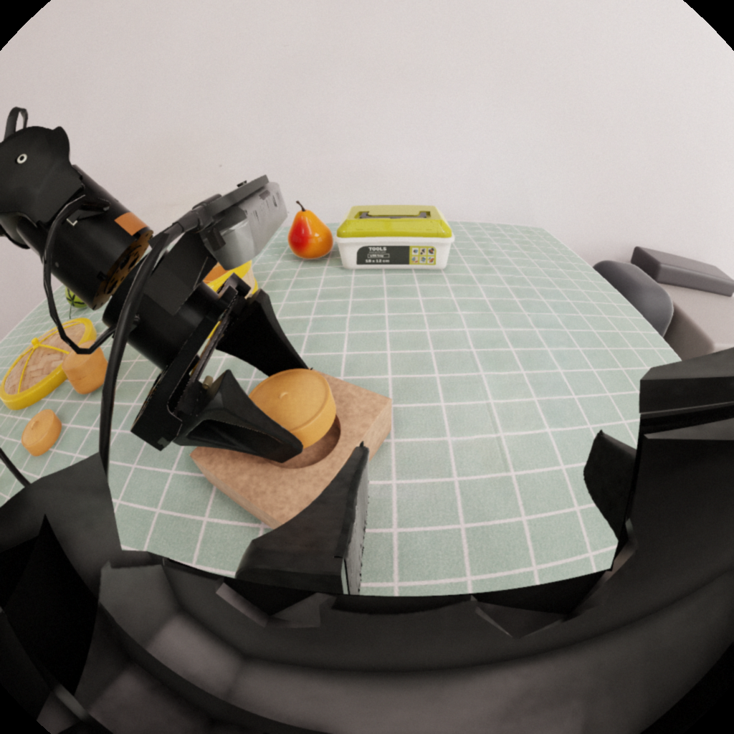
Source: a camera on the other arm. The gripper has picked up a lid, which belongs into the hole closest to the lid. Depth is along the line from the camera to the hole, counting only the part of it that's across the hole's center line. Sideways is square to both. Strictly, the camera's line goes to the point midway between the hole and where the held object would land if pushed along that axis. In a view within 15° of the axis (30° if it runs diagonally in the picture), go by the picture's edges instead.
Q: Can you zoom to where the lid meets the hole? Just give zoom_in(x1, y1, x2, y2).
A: zoom_in(210, 370, 360, 520)
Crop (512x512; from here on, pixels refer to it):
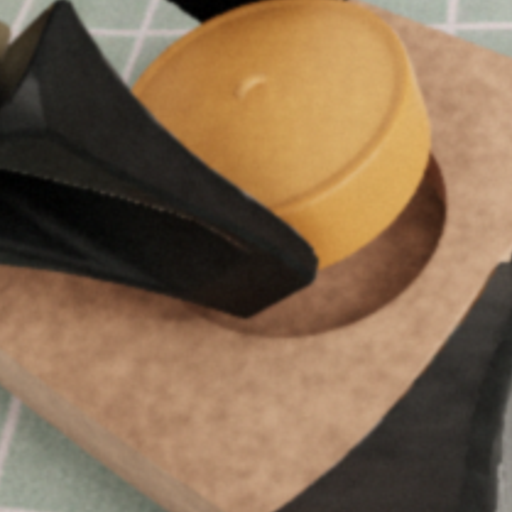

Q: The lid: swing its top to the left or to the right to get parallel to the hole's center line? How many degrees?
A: right, 6.3°

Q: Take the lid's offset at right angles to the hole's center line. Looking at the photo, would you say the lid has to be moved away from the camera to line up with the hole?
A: No

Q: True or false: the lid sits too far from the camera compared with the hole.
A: True

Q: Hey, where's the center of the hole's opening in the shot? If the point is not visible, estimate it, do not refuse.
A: [297, 210]

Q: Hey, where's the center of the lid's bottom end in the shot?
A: [284, 159]

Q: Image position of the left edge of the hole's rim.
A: [155, 253]

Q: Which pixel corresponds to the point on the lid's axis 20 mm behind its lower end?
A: [252, 92]

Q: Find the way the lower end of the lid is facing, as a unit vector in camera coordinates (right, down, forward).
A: [0.16, 0.75, 0.65]

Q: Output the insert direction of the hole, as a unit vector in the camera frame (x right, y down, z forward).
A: [0.04, 0.76, 0.65]

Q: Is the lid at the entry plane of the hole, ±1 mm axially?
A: no

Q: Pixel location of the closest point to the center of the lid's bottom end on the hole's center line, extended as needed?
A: [286, 174]

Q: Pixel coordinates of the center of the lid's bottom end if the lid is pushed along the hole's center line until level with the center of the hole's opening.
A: [295, 195]
